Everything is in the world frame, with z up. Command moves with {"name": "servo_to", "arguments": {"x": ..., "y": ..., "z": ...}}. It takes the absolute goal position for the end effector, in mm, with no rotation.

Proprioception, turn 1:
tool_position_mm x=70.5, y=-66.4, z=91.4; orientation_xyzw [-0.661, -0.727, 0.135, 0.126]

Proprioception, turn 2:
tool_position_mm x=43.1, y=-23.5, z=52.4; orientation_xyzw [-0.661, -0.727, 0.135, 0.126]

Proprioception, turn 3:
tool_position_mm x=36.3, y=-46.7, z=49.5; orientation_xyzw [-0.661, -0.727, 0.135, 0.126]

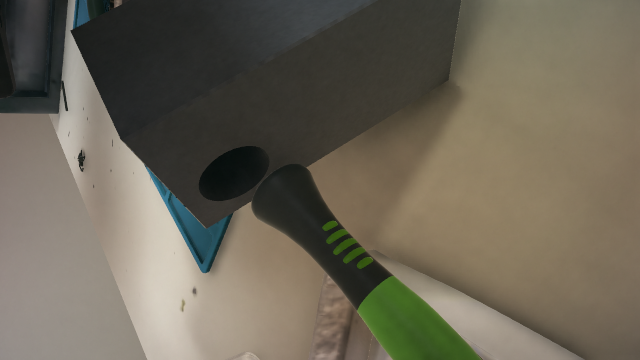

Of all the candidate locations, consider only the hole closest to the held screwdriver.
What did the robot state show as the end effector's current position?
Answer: x=36.3, y=-46.7, z=49.5
